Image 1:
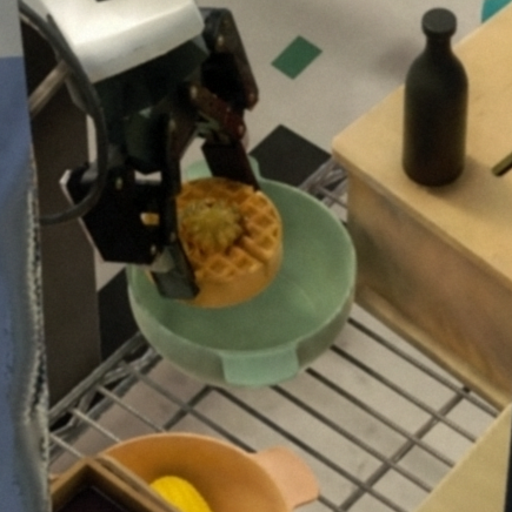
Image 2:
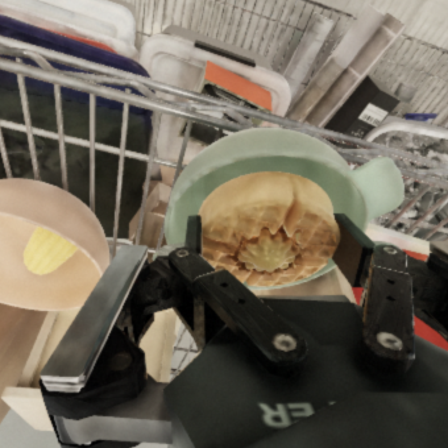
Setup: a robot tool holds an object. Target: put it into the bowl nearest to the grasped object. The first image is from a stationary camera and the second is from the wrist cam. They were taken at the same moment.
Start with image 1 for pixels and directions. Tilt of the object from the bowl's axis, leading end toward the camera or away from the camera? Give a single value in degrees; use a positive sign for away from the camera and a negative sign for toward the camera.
0
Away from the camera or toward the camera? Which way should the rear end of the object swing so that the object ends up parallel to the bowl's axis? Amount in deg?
0 degrees
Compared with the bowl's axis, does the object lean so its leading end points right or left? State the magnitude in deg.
1 degree left
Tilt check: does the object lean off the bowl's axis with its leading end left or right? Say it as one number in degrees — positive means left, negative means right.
1
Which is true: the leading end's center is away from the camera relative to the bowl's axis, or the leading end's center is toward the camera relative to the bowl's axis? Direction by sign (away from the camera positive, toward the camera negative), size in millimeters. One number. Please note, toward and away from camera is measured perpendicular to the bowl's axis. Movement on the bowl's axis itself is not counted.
4.8
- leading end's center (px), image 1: (211, 255)
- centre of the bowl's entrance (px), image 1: (241, 264)
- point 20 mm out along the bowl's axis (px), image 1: (241, 239)
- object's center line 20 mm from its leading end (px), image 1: (212, 230)
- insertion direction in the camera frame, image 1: [0.00, 0.66, 0.75]
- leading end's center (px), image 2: (263, 220)
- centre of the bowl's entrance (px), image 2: (262, 236)
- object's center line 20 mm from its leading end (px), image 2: (266, 248)
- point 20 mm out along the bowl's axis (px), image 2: (266, 263)
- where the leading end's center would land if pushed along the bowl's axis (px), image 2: (262, 218)
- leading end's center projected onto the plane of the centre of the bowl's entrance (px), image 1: (211, 257)
